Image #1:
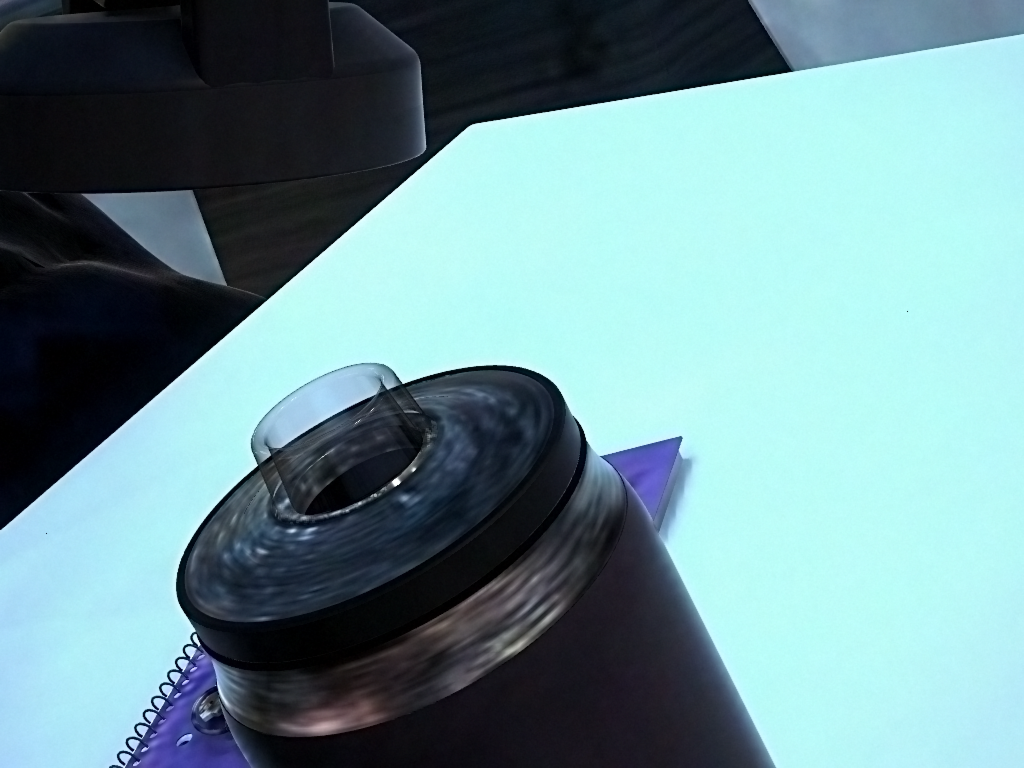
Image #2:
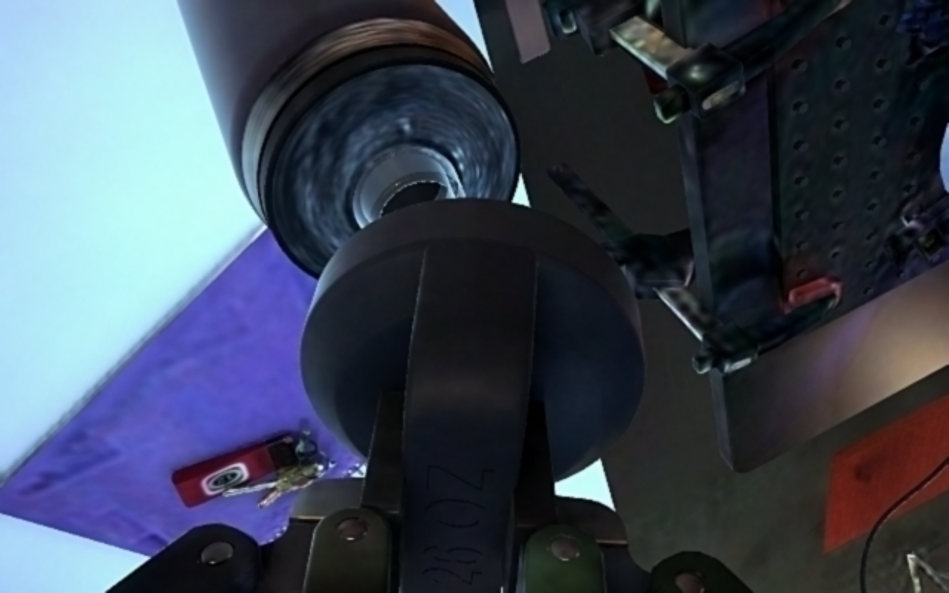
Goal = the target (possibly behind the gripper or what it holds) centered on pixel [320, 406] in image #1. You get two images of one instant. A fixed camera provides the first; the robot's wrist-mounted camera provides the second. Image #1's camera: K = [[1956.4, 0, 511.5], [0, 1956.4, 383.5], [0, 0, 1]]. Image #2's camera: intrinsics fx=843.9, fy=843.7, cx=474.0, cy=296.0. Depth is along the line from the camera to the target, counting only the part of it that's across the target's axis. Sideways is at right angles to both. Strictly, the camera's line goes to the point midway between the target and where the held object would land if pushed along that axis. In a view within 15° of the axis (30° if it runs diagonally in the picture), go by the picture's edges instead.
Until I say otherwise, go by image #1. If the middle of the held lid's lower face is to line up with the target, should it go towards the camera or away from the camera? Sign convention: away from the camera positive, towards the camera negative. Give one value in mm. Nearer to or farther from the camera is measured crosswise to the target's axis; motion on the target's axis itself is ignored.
-2
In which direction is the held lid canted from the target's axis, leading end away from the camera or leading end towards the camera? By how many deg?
7° towards
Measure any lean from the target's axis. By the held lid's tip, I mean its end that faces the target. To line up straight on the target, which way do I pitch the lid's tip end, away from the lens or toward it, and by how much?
Away from the lens, 7°
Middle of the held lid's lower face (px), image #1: (197, 161)
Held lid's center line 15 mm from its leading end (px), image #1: (189, 69)
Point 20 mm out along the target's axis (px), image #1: (266, 310)
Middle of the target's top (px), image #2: (420, 219)
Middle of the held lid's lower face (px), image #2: (475, 336)
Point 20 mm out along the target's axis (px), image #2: (445, 261)
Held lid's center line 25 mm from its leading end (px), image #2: (467, 415)
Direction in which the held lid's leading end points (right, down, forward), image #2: [0.07, -0.62, 0.78]
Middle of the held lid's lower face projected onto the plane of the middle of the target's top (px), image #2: (410, 225)
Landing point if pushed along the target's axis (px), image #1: (329, 395)
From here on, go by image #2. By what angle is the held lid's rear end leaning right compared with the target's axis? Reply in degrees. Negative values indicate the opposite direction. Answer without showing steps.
-23
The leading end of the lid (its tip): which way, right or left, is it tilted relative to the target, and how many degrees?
Right, 23°
